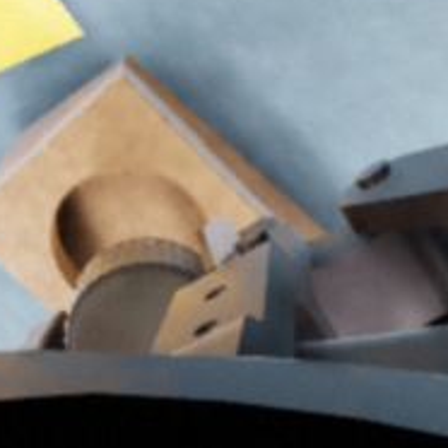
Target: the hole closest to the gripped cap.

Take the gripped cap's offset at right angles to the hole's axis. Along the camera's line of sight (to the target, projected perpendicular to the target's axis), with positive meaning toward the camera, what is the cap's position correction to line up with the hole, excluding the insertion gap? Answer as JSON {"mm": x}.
{"mm": 3.8}
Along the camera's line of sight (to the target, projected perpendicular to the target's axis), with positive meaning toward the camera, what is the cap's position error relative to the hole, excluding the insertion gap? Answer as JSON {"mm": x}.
{"mm": -3.8}
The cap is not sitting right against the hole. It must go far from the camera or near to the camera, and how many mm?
Near to the camera, by 3.8 mm.
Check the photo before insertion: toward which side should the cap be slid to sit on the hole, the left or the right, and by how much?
The left, 4.3 mm
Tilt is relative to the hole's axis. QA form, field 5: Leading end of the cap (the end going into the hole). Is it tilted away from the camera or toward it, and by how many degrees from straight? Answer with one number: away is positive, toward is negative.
9°
